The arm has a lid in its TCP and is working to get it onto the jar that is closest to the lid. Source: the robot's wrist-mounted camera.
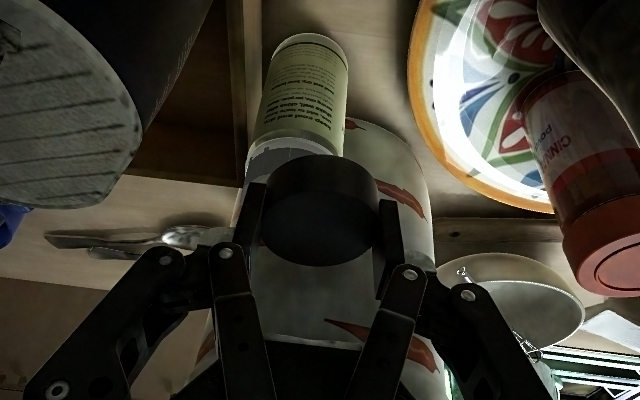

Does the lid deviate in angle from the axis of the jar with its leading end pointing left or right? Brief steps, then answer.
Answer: Leading end at (320, 197)
20 mm back along its center line: (319, 232)
If it were straight, that would be at (316, 234)
The difference has a component of 2.3 px right
At about 2.48 px/mm, that's 2.3 / 2.48 = 0.9 mm
Its tail end leans asin(0.9 / 20) = 3° that way, so its leading end points left
Answer: left
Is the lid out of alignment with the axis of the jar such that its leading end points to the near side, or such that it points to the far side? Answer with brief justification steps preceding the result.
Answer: If it were straight, the lid would be seen about 50° from end-on
It's seen about 46° from end-on
Its tail end leans 50 - 46 = 4° to the near side, so its leading end points to the far side
Answer: far side
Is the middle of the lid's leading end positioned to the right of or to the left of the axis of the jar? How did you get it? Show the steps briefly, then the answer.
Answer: Leading end at (320, 197), jar at (288, 206)
Gap along the axis ≈ 2.2 mm
Pushed straight on, it lands at (320, 193)
Its miss has a component of 30.3 px right
Scale that way ≈ 2.25 px/mm
Offset = 30.3 / 2.25 = 13.5 mm
Answer: right
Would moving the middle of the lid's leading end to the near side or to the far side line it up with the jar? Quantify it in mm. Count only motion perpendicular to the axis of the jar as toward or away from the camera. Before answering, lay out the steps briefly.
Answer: Leading end at (320, 197), jar at (288, 206)
Gap along the axis ≈ 2.2 mm
Pushed straight on, it lands at (320, 193)
Its miss has a component of 17.0 px to the near side
Scale that way ≈ 1.44 px/mm
Offset = 17.0 / 1.44 = 11.8 mm
Answer: 11.8 mm to the far side
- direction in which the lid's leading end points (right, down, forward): [0.03, -0.73, 0.68]
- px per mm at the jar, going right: 2.2
